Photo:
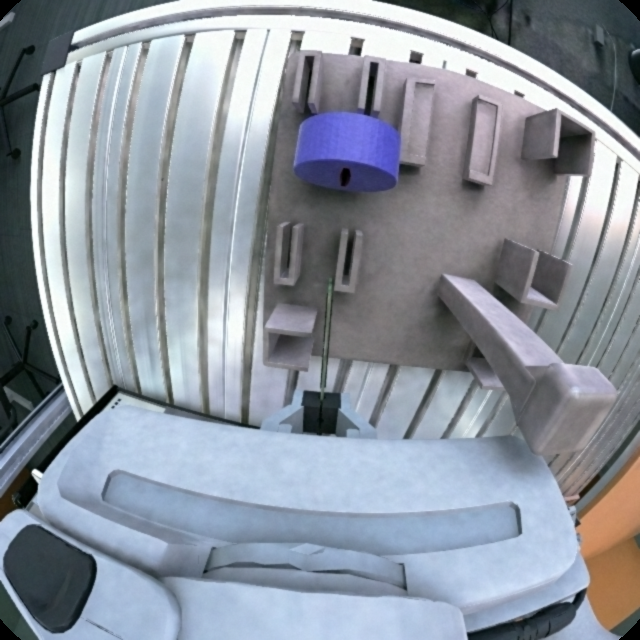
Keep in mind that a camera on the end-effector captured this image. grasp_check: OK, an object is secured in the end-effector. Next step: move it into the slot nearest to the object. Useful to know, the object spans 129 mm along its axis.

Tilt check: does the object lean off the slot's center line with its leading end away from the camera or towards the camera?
Towards
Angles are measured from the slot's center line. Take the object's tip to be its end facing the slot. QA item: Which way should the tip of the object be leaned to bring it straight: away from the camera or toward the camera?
The tip should be leaned 10° away from the camera.
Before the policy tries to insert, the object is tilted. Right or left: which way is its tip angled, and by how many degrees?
Left, 3 degrees
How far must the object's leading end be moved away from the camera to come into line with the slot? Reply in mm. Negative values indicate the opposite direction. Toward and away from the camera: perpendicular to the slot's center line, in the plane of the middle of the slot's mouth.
1.8
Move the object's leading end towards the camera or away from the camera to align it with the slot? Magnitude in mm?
Away, 1.8 mm
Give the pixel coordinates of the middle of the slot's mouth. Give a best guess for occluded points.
x=344, y=178
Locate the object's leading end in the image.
x=330, y=284
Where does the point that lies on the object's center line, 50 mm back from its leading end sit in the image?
x=323, y=372
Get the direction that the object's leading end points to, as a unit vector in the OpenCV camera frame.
[0.06, -0.93, -0.36]
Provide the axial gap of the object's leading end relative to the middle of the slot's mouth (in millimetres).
55.0 mm
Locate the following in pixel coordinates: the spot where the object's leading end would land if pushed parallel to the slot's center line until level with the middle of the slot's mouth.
x=344, y=177
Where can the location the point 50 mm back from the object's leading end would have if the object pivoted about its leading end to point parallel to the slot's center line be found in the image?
x=317, y=379
